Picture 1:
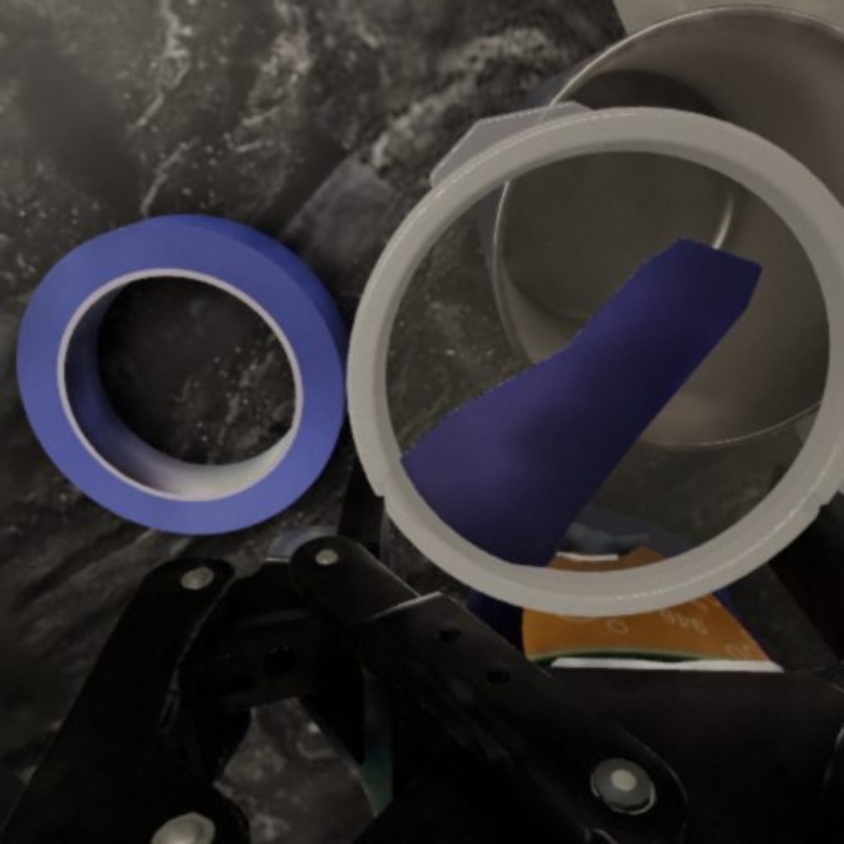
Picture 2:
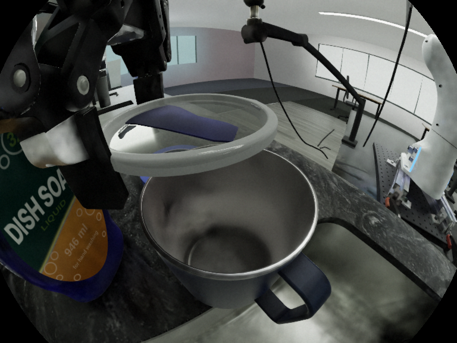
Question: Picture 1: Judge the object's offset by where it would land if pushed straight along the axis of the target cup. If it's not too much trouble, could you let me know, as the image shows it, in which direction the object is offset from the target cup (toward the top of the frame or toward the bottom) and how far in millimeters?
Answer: Toward the bottom of the frame, 21.6 mm
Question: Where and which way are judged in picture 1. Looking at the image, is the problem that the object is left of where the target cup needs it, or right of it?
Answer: It's left of it.
